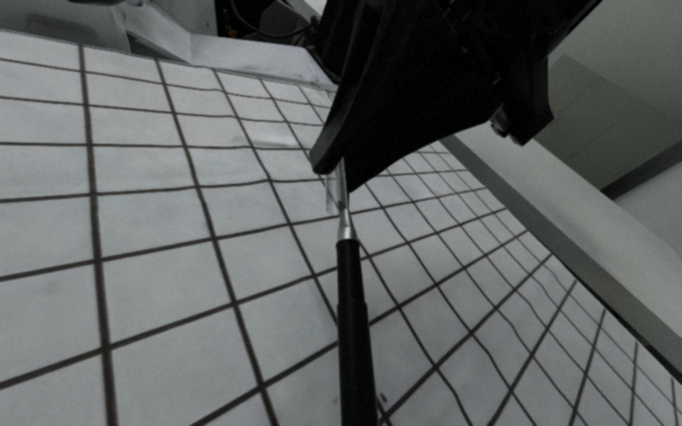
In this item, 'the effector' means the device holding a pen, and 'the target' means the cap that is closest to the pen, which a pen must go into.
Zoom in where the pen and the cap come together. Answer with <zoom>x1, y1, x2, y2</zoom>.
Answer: <zoom>270, 160, 410, 300</zoom>
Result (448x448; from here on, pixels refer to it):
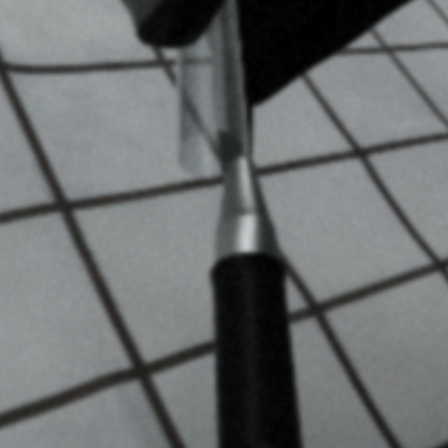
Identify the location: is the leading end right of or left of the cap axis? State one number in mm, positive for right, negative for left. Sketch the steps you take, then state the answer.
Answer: Leading end at (240, 164), cap at (213, 155)
Gap along the axis ≈ 6.8 mm
Pushed straight in, it lands at (237, 126)
Its miss has a component of 25.8 px right
Scale that way ≈ 7.57 px/mm
Offset = 25.8 / 7.57 = 3.4 mm
Final answer: 3.4
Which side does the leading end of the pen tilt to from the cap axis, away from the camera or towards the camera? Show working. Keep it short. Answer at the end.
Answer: If it were straight, the pen would be seen about 48° from end-on
It's seen about 52° from end-on
Its rear end leans 52 - 48 = 4° away from the camera, so its leading end points towards the camera
Final answer: Towards
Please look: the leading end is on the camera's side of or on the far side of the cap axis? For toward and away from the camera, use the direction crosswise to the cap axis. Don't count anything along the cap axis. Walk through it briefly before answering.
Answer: Leading end at (240, 164), cap at (213, 155)
Gap along the axis ≈ 6.8 mm
Pushed straight in, it lands at (237, 126)
Its miss has a component of 27.4 px towards the camera
Scale that way ≈ 5.29 px/mm
Offset = 27.4 / 5.29 = 5.2 mm
Final answer: Camera's side
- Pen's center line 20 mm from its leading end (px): (250, 308)
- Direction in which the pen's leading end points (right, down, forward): [-0.04, -0.79, 0.62]
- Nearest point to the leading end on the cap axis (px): (215, 193)
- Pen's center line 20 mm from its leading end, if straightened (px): (251, 302)
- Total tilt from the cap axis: 4°
